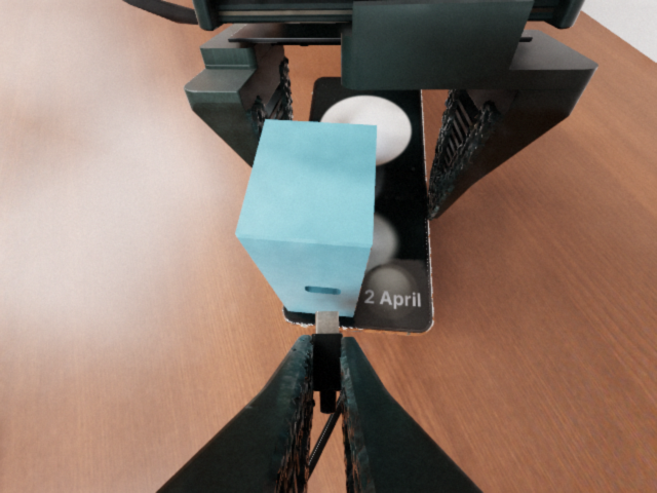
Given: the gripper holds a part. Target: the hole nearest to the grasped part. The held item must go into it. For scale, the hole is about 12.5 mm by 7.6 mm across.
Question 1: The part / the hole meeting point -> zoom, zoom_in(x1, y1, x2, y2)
zoom_in(250, 250, 420, 420)
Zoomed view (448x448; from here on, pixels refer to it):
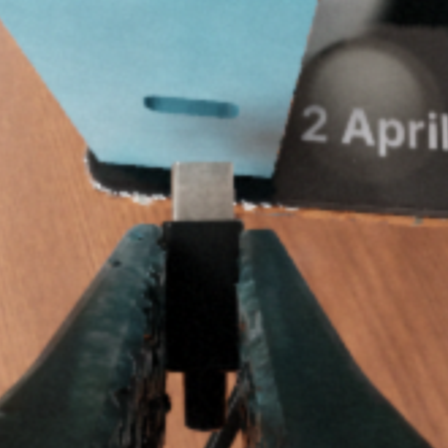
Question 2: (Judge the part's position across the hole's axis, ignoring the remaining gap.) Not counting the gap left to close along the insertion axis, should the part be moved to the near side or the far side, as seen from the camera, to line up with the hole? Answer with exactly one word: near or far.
near
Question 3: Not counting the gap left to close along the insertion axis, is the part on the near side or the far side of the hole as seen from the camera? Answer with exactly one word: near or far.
far
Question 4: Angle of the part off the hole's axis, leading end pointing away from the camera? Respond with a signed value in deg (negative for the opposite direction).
-7
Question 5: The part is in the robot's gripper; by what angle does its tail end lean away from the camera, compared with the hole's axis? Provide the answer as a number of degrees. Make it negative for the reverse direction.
7
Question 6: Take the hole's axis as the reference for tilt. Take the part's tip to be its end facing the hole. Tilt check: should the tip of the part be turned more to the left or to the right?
right
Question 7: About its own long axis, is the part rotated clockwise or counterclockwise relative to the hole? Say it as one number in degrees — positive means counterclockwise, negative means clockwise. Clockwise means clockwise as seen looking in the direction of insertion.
1
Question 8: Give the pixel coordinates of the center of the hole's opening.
(191, 107)
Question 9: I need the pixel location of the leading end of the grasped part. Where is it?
(202, 162)
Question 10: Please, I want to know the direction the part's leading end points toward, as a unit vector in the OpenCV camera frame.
[-0.01, -0.95, 0.31]
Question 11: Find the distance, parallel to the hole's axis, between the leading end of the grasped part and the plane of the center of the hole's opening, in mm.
5.9 mm
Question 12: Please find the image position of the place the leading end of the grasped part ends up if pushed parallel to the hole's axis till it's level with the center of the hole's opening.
(206, 119)
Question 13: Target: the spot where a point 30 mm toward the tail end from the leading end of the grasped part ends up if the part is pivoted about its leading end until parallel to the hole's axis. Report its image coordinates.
(176, 416)
